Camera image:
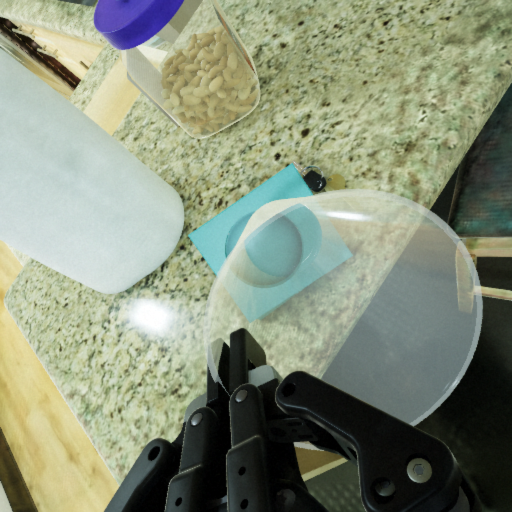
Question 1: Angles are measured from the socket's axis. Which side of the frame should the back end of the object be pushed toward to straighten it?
Left
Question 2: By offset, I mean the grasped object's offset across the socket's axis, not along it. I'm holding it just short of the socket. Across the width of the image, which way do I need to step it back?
To the left.
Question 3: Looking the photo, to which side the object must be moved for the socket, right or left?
Left
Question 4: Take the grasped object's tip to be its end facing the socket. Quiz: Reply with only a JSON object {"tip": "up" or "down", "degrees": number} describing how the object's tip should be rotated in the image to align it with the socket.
{"tip": "down", "degrees": 6}
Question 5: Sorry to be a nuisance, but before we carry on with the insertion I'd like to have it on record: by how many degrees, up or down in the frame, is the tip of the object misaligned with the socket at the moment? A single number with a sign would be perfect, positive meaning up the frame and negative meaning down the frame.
+6°
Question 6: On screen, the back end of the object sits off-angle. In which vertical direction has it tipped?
Down
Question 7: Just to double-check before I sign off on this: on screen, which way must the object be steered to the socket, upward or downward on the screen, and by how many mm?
Downward, 10.7 mm
